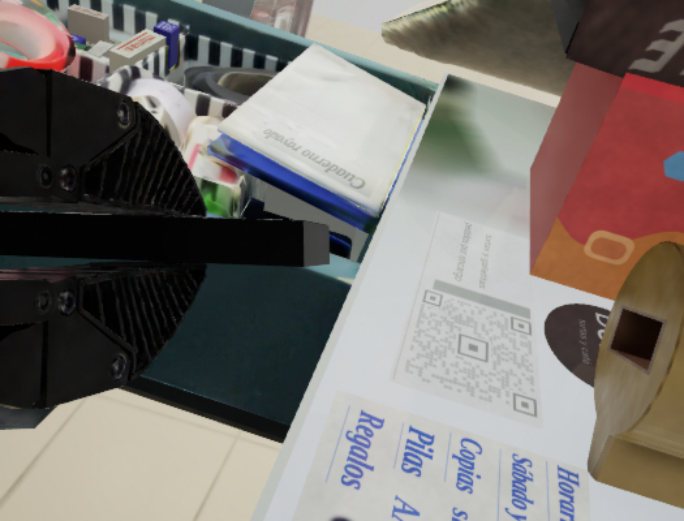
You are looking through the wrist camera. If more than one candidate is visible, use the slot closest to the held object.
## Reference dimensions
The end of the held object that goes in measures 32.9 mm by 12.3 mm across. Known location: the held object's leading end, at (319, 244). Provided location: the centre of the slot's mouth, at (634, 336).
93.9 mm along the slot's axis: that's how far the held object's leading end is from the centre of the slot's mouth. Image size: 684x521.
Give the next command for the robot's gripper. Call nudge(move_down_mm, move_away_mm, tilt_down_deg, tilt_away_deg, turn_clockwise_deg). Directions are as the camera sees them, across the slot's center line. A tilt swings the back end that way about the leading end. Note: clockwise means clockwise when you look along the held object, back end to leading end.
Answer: nudge(-1.8, 1.6, -15, -4, 0)

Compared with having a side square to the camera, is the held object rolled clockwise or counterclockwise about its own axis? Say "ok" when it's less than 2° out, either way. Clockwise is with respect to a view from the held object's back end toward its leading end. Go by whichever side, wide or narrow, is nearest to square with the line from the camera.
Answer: ok

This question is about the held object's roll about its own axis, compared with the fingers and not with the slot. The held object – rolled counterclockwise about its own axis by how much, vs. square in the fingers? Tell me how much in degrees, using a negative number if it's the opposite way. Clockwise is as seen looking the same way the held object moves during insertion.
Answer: 0

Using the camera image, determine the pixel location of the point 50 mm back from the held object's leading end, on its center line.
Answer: (152, 238)

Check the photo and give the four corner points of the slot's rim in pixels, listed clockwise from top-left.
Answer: (623, 308), (663, 322), (647, 370), (610, 348)

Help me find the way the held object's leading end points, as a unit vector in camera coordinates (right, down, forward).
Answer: [1.00, 0.03, -0.08]

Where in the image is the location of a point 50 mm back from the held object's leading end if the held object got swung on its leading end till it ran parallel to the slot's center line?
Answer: (154, 192)

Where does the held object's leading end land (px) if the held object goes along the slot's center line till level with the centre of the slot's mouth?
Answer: (634, 343)
